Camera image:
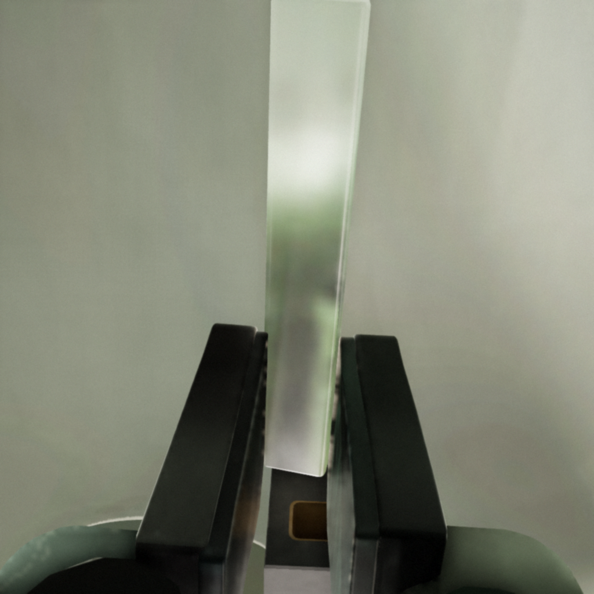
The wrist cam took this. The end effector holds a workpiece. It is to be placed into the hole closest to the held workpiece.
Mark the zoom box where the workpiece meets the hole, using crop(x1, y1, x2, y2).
crop(130, 220, 490, 580)
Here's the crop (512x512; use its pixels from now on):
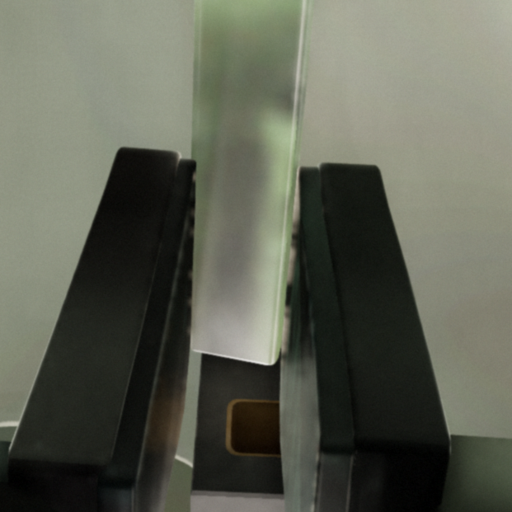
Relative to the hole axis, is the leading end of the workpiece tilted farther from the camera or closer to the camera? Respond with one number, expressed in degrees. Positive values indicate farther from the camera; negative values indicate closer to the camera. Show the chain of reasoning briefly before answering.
If it were straight, the workpiece would be seen about 42° from end-on
It's seen about 46° from end-on
Its tail end leans 46 - 42 = 4° farther from the camera, so its leading end points closer to the camera
=> -4
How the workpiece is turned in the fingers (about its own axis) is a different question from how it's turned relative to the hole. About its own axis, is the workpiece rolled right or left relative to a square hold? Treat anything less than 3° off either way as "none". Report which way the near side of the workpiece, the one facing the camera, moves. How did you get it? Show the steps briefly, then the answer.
Across its leading end, its midline runs from (191, 334) to (280, 351)
Square in the fingers, that would run from (190, 341) to (281, 345)
So it's rolled about 11° left
=> left
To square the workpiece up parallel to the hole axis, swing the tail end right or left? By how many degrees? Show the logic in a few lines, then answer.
Leading end at (235, 343)
30 mm back along its center line: (250, 80)
If it were straight, that would be at (247, 92)
The difference has a component of 1.1 px right
At about 11.97 px/mm, that's 1.1 / 11.97 = 0.1 mm
Its tail end leans asin(0.1 / 30) = 0° that way
=> 0°
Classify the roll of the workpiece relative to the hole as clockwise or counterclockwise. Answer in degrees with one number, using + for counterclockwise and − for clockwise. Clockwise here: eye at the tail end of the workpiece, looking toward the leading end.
-11
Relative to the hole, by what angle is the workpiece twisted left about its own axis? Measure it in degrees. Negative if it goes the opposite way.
11
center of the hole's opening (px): (280, 428)
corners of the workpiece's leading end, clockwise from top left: (197, 318), (284, 334), (276, 369), (185, 352)
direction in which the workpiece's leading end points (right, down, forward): [-0.04, 0.87, 0.49]
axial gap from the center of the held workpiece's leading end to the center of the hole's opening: 12.9 mm
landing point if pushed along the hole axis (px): (231, 424)
